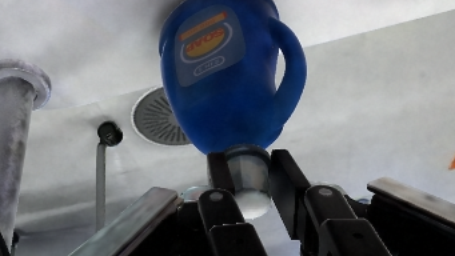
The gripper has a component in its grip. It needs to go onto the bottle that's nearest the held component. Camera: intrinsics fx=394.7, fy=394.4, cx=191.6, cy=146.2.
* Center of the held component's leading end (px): (243, 164)
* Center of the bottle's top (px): (239, 147)
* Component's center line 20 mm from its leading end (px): (247, 198)
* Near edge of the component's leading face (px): (238, 143)
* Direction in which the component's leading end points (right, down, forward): [0.01, -0.67, 0.75]
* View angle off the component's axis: 45°
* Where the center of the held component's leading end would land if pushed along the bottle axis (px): (239, 146)
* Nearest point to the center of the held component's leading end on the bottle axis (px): (243, 165)
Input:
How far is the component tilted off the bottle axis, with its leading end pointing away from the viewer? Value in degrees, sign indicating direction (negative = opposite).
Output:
12
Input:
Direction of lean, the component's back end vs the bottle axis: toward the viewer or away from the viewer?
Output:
Toward
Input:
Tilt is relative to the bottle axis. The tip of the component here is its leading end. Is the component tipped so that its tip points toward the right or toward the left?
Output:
Its tip points toward the right.
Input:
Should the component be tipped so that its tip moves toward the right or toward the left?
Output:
Its tip should move toward the left.
